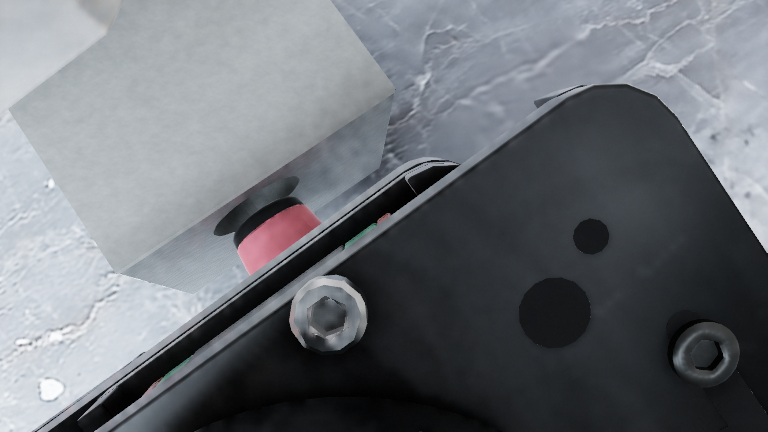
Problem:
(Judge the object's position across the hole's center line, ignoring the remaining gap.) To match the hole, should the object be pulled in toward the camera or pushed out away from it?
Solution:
Pushed out

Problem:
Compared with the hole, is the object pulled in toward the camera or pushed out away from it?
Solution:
Pulled in

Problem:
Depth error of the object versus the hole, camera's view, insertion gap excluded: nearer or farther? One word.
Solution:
nearer
